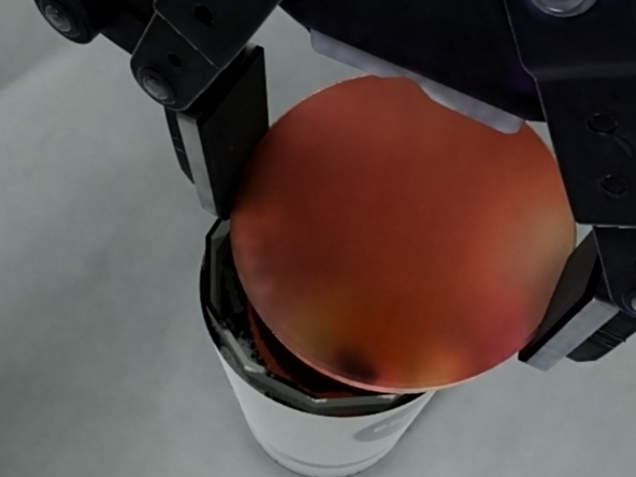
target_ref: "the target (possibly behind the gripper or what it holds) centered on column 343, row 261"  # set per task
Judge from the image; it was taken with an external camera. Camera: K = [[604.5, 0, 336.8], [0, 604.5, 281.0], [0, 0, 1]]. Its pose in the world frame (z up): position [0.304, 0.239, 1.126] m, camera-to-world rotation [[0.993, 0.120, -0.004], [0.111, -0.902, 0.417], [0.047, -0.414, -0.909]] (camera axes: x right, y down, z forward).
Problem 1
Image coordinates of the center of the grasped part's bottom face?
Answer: [398, 232]
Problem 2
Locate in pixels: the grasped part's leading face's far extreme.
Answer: [423, 99]
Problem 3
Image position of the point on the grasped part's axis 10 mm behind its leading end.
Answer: [401, 214]
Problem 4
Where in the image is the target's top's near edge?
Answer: [312, 397]
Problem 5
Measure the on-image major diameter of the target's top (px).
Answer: 279 px
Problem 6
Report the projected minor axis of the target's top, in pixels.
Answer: 249 px
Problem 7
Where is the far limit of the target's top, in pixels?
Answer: [368, 150]
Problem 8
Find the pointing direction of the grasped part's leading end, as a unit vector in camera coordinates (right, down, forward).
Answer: [0.02, 0.32, 0.95]
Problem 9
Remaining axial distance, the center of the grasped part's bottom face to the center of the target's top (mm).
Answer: 8.0 mm
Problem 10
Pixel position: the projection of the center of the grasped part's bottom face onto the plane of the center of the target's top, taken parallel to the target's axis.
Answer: [394, 248]
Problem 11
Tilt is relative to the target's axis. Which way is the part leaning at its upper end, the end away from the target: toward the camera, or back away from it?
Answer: Toward the camera
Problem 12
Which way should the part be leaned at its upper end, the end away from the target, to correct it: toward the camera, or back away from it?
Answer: Back away from it
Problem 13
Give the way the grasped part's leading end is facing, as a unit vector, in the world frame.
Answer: [0.06, 0.11, -0.99]
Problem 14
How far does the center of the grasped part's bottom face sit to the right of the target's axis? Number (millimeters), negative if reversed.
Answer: 11.6
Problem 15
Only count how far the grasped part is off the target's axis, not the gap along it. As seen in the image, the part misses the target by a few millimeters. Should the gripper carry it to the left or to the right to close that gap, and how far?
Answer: To the left, 11.6 mm
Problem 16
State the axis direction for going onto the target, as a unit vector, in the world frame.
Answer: [0.00, 0.00, -1.00]
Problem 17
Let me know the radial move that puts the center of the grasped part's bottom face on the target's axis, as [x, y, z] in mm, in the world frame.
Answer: [-12.1, -5.4, 0.0]
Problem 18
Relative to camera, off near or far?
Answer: Far
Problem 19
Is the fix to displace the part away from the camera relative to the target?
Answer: No
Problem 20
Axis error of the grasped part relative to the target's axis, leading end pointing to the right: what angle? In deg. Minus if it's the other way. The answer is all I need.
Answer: 3
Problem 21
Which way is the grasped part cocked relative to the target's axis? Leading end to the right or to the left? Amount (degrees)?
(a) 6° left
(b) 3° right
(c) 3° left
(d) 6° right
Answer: b
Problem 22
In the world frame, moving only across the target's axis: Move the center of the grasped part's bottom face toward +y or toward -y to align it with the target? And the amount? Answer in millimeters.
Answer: -y, 5.4 mm
